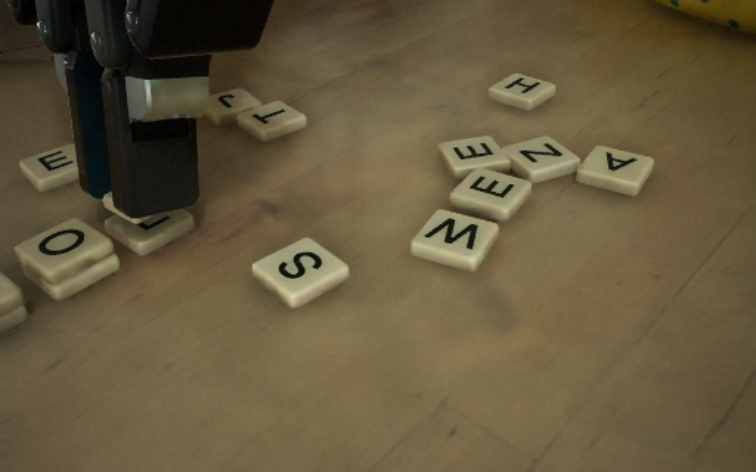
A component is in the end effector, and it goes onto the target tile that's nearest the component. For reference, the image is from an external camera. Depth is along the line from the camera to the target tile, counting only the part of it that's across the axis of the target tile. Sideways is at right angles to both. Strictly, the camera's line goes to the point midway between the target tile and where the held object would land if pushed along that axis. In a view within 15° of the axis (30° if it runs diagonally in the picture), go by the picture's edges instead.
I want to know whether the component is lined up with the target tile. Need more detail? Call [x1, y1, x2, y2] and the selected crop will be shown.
[50, 100, 240, 290]
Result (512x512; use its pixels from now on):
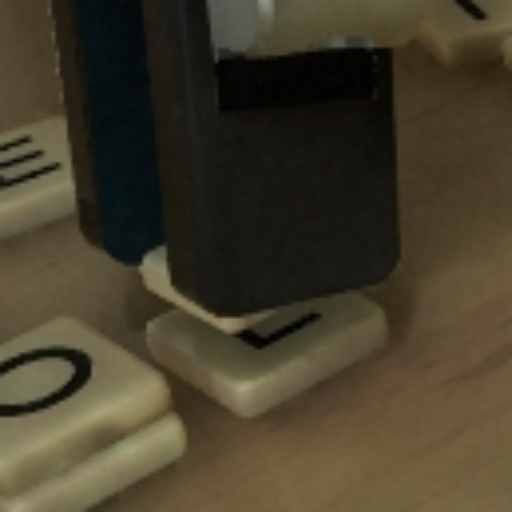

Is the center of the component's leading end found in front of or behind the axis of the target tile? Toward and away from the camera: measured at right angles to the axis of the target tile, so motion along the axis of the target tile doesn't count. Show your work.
Bottom at x=267, y=270, target tile at x=263, y=314
Gap along the axis ≈ 7.5 mm
Pushed straight on, it lands at x=282, y=329
Its miss has a component of 18.6 px toward the viewer
Scale that way ≈ 4.97 px/mm
Offset = 18.6 / 4.97 = 3.7 mm
=> In front

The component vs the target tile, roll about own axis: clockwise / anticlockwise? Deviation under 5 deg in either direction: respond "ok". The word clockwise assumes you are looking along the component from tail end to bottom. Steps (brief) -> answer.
Across its bottom, its midline runs from x=185, y=311 to x=344, y=230
Matched to the target tile, that would run from x=187, y=312 to x=342, y=230
So it's rolled about 3° clockwise
=> ok

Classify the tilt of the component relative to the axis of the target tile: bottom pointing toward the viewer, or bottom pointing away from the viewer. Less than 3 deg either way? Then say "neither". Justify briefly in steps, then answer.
If it were straight, the component would be seen about 60° from end-on
It's seen about 65° from end-on
Its tail end leans 65 - 60 = 5° away from the viewer, so its bottom points toward the viewer
=> Toward

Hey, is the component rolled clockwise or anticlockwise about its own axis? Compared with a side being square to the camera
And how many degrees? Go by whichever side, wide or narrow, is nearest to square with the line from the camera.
Anticlockwise, 22 deg

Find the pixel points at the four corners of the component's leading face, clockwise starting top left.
x=141, y=287, x=298, y=210, x=393, y=253, x=231, y=337

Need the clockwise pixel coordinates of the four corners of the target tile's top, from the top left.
x=136, y=322, x=287, y=248, x=390, y=306, x=237, y=389

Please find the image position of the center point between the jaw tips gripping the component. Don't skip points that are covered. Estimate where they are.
x=245, y=261

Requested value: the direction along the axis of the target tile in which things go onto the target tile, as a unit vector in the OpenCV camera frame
[0.03, 0.81, 0.58]

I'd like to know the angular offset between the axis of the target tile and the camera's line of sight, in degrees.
59 deg

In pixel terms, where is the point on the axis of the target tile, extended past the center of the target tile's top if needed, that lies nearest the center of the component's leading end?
x=248, y=255
